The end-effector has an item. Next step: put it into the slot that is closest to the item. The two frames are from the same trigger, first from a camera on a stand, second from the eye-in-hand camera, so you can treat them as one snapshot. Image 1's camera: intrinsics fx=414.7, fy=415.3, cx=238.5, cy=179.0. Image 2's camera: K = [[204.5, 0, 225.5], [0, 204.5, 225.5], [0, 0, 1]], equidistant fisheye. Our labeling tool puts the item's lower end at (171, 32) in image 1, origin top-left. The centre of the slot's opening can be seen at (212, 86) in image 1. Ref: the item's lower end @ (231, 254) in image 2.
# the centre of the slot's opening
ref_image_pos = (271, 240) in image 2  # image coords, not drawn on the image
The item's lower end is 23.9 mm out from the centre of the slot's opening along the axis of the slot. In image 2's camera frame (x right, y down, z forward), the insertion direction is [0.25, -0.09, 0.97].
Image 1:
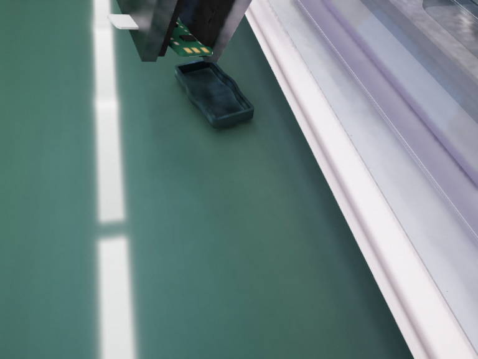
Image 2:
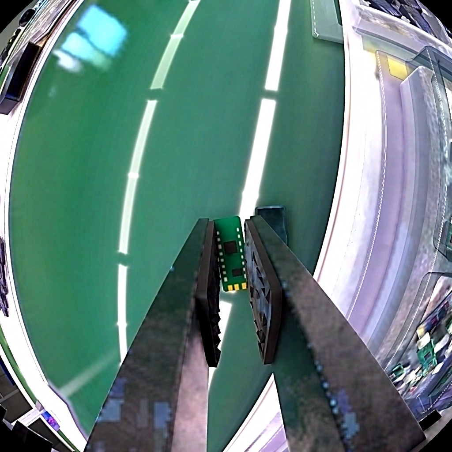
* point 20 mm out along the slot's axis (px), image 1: (214, 32)
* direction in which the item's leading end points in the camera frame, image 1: [-0.27, 0.75, 0.60]
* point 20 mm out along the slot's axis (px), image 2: (270, 247)
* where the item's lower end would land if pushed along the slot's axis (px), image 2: (242, 243)
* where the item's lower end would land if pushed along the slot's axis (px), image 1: (174, 99)

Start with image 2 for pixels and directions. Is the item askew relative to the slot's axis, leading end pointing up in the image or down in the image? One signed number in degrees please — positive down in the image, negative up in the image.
3

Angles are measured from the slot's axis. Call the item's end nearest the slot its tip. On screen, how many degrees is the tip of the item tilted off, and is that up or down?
3°, down

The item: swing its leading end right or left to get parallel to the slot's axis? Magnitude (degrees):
14° right

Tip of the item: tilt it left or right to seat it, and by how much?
Right by 14°

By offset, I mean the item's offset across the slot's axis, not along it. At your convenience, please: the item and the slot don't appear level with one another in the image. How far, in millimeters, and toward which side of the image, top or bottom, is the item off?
Toward the bottom, 2 mm

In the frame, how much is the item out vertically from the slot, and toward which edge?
2 mm, toward the bottom edge

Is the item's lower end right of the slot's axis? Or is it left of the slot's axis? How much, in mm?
15 mm left
